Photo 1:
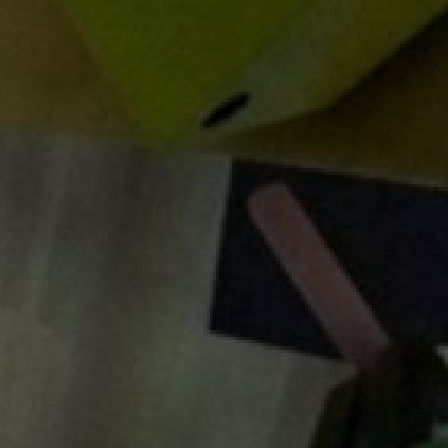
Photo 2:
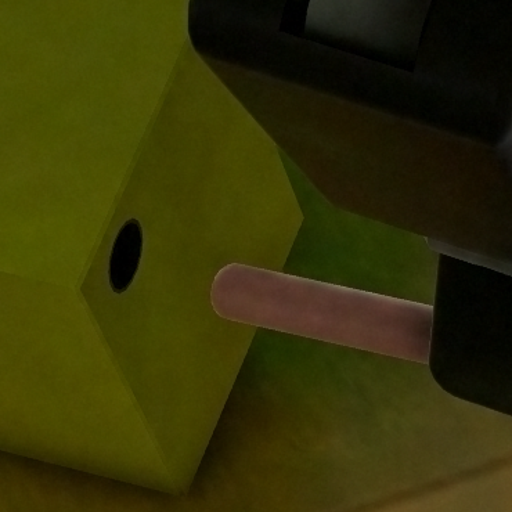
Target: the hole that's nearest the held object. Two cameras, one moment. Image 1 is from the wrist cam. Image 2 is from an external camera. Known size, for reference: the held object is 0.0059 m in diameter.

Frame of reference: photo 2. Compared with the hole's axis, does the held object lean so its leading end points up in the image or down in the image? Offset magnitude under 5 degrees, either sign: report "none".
none

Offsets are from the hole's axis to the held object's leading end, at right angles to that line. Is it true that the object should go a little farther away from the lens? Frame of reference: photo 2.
Yes

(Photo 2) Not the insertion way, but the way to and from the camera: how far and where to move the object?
1.6 mm farther from the camera

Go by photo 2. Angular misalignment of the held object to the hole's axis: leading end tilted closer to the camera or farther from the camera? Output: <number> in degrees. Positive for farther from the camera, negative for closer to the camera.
0.7

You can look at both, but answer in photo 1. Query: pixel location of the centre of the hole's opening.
[226, 111]

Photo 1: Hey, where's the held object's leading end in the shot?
[261, 189]

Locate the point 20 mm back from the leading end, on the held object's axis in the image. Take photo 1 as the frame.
[345, 316]

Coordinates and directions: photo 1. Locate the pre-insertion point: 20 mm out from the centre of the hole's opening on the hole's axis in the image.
[309, 234]

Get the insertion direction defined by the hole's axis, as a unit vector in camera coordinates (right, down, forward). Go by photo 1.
[-0.56, -0.83, 0.05]

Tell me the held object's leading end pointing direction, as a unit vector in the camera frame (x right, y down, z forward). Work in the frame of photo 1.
[-0.55, -0.83, 0.07]

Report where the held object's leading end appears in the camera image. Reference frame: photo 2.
[216, 287]

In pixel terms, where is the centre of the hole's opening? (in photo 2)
[125, 256]

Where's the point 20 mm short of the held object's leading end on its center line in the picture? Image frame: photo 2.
[392, 326]

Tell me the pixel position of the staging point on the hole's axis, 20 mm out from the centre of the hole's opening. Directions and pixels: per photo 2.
[297, 295]

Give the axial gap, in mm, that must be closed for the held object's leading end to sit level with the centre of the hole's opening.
11.6 mm

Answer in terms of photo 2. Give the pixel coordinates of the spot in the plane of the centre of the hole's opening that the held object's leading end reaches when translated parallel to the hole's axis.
[117, 264]

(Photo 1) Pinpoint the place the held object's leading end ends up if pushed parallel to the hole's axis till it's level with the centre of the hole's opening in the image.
[214, 119]

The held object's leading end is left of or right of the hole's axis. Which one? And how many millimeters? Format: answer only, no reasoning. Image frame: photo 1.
left, 2.0 mm
